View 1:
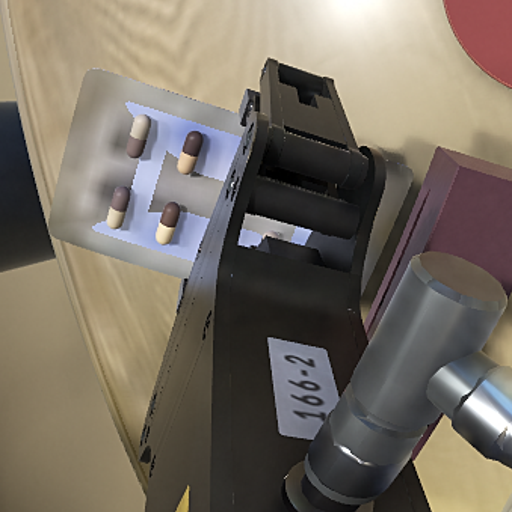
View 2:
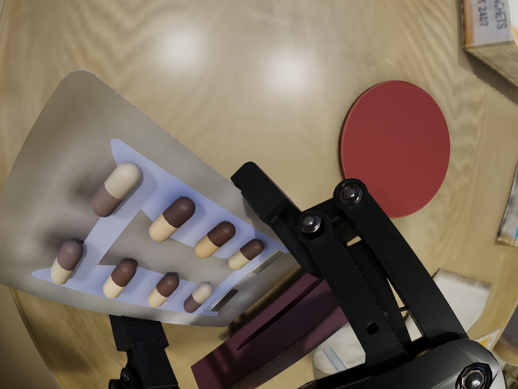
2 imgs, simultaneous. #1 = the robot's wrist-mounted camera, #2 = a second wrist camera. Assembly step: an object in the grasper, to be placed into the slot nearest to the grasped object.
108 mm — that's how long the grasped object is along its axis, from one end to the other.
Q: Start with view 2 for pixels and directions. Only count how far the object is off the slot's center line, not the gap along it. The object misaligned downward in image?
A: No
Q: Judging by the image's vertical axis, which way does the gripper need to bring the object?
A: Down
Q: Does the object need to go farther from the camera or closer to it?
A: Closer to the camera, by 7.3 mm.
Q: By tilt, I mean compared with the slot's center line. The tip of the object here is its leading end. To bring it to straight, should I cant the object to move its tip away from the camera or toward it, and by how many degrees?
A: Tip toward the camera, 6°
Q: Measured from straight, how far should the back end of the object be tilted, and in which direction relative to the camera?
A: 6°, away from the camera
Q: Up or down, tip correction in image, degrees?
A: Down 3°
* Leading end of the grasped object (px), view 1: (383,248)
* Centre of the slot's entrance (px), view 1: (394,273)
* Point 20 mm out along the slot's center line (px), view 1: (335,257)
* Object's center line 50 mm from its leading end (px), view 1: (240,210)
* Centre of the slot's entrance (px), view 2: (280,314)
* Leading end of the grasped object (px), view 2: (269,291)
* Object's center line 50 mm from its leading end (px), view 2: (192,270)
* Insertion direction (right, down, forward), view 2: [0.58, 0.46, 0.67]
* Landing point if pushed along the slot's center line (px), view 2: (272,292)
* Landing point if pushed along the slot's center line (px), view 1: (391,250)
